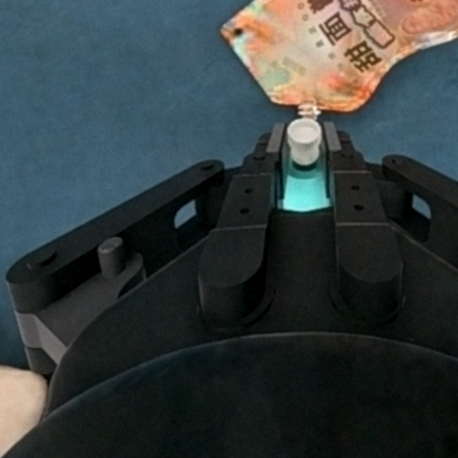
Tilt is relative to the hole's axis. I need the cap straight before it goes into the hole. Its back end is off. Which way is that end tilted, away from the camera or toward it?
Toward the camera.

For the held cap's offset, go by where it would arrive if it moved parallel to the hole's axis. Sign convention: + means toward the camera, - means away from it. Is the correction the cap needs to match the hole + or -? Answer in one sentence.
The correction is -.
